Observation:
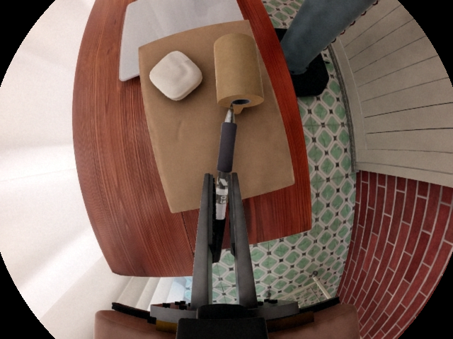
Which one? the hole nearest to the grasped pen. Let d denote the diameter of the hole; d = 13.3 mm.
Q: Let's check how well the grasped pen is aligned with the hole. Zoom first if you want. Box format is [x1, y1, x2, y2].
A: [180, 60, 280, 160]
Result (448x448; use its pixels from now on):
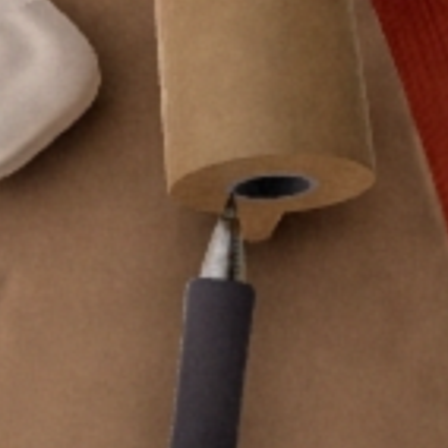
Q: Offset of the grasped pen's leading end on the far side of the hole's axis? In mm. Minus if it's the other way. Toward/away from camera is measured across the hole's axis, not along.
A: -1.5
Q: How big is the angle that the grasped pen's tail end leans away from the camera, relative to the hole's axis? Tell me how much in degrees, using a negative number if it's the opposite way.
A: 3
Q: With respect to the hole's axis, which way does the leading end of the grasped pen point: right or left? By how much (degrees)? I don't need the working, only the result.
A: Right, 11 degrees
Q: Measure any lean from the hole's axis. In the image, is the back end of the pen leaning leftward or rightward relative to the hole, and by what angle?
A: Leftward, 11°
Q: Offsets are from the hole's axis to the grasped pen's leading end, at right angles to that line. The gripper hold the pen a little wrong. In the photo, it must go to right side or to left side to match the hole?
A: Right side
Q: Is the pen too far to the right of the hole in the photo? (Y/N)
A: N
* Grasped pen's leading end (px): [232, 191]
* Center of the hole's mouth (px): [272, 187]
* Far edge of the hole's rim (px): [272, 198]
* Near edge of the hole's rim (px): [272, 176]
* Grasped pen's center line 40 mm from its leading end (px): [206, 421]
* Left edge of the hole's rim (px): [233, 190]
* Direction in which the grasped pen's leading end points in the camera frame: [0.11, -0.98, -0.18]
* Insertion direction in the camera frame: [-0.07, -0.99, -0.11]
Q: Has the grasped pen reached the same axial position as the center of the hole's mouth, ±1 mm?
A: Yes
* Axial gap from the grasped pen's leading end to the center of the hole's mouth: 0.6 mm
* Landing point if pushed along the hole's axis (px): [232, 188]
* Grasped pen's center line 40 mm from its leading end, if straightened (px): [250, 422]
